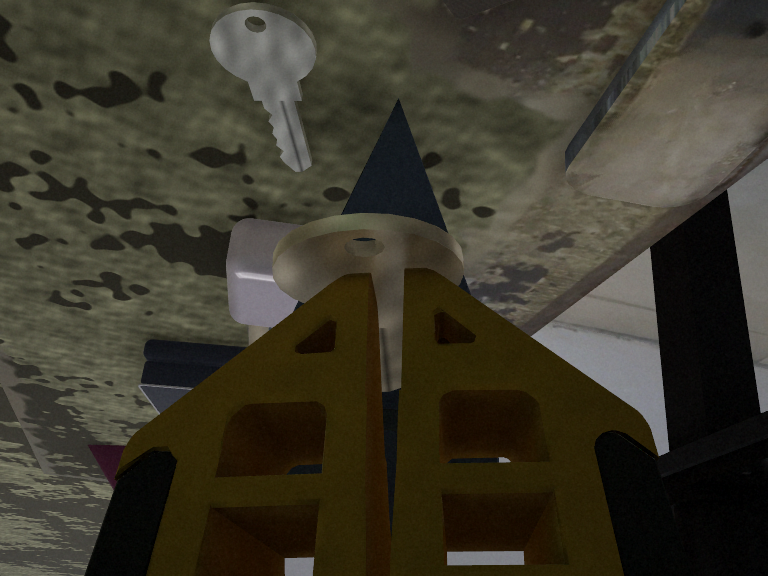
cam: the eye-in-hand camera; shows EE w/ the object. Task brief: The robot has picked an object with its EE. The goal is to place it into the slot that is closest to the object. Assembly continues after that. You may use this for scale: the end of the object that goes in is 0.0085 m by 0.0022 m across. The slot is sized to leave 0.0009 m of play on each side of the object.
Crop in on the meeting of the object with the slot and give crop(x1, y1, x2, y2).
crop(310, 330, 440, 460)
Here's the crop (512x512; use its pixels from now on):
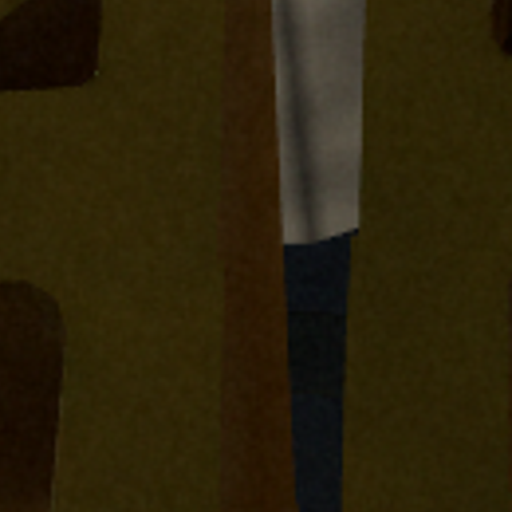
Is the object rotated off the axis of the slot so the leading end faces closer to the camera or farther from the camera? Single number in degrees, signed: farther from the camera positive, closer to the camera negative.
3
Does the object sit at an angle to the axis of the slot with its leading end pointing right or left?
right
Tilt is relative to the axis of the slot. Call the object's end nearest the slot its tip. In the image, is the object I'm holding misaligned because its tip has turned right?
Yes
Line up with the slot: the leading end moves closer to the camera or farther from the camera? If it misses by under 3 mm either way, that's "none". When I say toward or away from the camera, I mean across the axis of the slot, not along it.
none
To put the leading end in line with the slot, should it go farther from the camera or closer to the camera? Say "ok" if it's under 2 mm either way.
ok
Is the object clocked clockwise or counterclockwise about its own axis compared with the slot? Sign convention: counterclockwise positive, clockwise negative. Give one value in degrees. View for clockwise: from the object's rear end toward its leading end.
3
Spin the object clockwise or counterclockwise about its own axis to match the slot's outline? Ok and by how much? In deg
clockwise, 3°
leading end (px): [300, 220]
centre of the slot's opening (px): [288, 351]
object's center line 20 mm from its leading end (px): [277, 70]
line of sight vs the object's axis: 18°
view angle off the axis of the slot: 18°
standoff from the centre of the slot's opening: 18.3 mm
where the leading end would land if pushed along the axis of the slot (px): [275, 338]
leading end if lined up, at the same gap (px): [314, 235]
